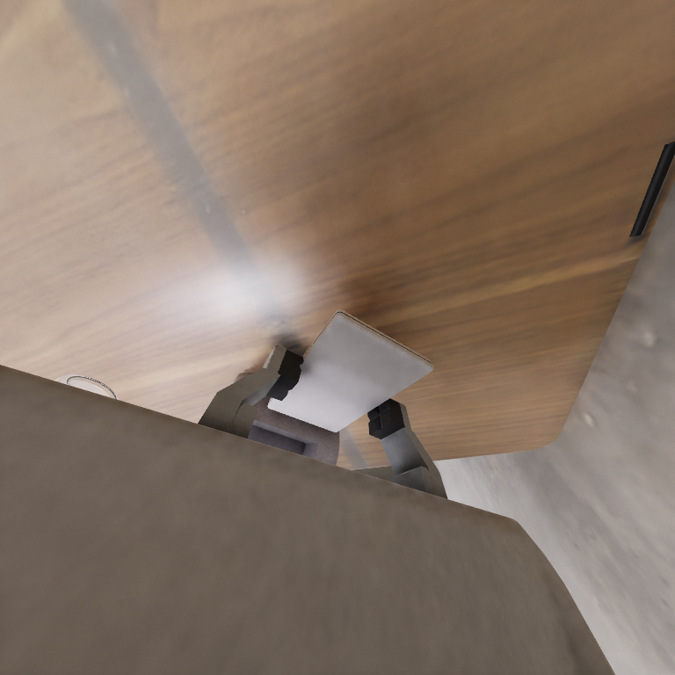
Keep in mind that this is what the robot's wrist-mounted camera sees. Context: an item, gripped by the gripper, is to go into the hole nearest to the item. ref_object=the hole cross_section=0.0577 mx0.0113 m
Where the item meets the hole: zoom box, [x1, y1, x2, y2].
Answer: [200, 270, 460, 530]
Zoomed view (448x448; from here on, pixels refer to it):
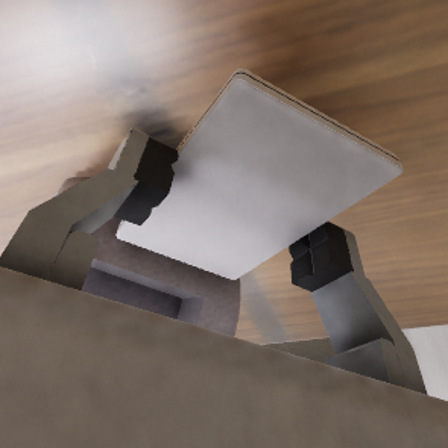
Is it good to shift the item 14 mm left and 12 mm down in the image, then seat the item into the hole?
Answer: Not yet. Tilt the item's back end 10° left and 17° down in the image, pivoting on its leading end. Then make that move, and slide it straight in.
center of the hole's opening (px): (131, 289)
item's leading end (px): (177, 254)
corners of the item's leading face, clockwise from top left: (119, 223), (231, 268), (231, 282), (113, 238)
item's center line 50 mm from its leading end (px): (255, 187)
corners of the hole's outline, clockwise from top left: (63, 247), (204, 297), (196, 329), (46, 280)
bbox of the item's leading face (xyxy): [113, 223, 231, 282]
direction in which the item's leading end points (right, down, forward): [-0.57, 0.63, 0.53]
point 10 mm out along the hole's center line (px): (137, 288)
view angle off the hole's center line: 11°
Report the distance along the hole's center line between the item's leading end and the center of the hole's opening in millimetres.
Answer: Unclear from nearly end-on: probably 0 to 15 mm. A side view would settle it.
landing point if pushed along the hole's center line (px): (170, 257)
